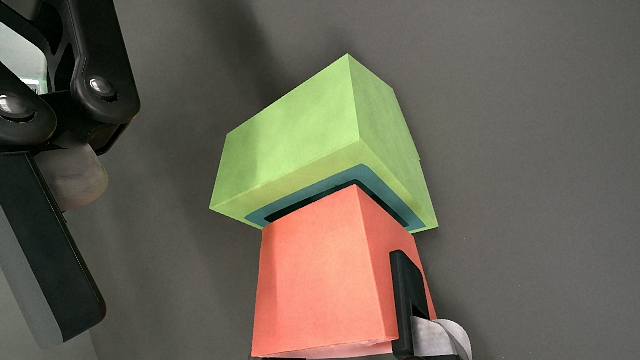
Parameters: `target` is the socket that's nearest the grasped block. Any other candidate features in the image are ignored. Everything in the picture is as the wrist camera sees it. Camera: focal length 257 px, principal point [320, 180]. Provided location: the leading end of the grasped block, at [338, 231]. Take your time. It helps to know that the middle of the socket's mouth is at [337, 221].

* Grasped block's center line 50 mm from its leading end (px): [345, 336]
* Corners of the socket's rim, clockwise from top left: [256, 217], [357, 177], [410, 225], [325, 247]
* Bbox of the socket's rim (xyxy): [256, 177, 410, 247]
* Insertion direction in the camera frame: [-0.02, -0.83, 0.55]
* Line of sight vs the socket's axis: 66 deg
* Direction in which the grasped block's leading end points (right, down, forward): [-0.02, -0.79, 0.62]
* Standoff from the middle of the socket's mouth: 8 mm
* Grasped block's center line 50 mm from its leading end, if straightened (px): [345, 337]
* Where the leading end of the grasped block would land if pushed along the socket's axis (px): [337, 218]
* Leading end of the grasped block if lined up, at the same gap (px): [338, 234]

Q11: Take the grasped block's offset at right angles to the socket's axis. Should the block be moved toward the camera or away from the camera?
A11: away from the camera

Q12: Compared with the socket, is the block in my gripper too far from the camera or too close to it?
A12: It's too close to the camera.

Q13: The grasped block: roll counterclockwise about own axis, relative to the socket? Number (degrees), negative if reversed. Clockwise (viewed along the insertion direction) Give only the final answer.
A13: 1

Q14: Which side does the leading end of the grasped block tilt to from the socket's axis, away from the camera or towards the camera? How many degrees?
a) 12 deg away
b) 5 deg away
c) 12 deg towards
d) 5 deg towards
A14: b

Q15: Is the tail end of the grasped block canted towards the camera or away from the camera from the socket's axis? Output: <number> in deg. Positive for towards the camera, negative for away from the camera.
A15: 5

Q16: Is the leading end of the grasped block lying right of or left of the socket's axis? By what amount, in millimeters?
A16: 0 mm
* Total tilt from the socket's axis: 5 deg
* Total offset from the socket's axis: 4 mm
